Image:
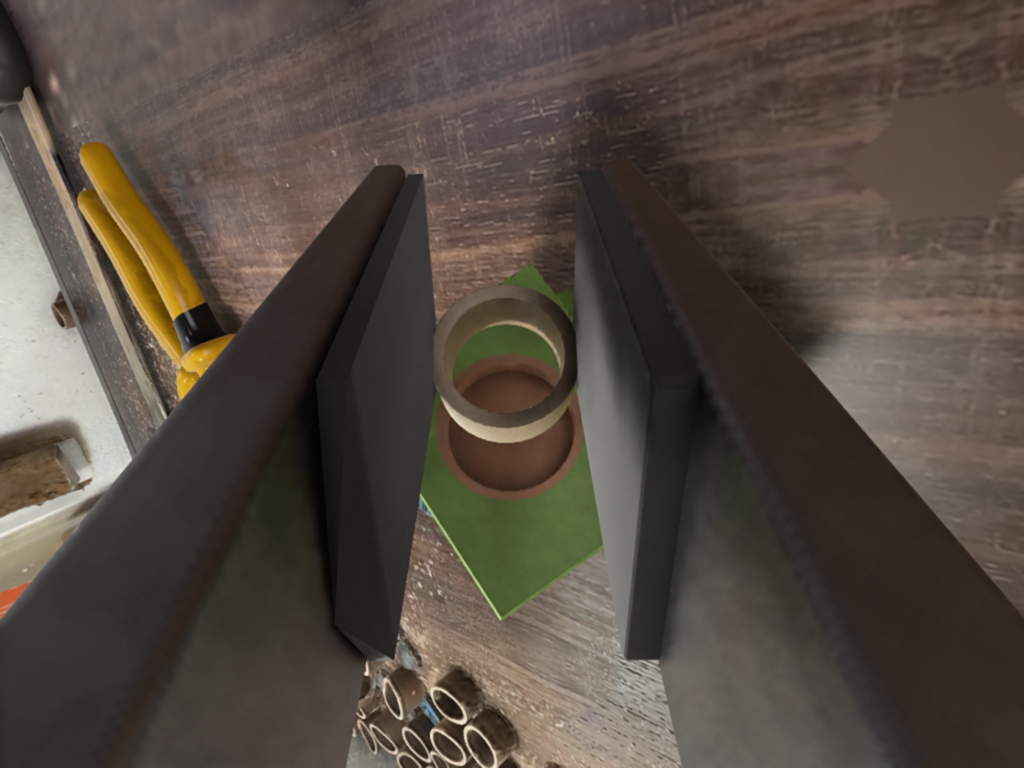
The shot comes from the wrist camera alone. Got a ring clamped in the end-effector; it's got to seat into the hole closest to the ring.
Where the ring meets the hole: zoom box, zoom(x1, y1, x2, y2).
zoom(360, 260, 640, 540)
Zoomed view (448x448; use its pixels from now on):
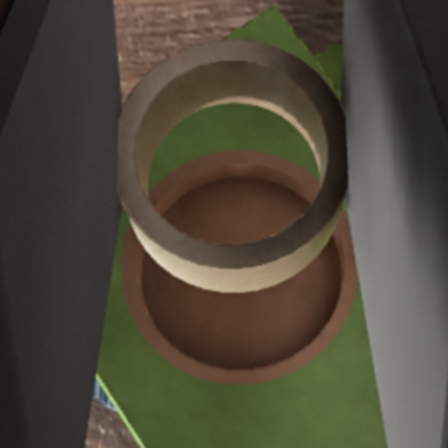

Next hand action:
It's lined up and straight, so slide it straight in.

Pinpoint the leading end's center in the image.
[234, 185]

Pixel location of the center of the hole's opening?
[239, 264]

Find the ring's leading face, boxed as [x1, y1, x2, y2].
[126, 83, 343, 292]

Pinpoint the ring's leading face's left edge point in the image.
[125, 185]

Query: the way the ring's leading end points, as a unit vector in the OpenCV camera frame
[0.01, 0.26, 0.97]

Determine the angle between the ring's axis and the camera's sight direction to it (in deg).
16°

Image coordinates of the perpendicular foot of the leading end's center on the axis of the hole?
[230, 202]

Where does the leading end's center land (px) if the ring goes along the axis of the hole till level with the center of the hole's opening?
[242, 251]
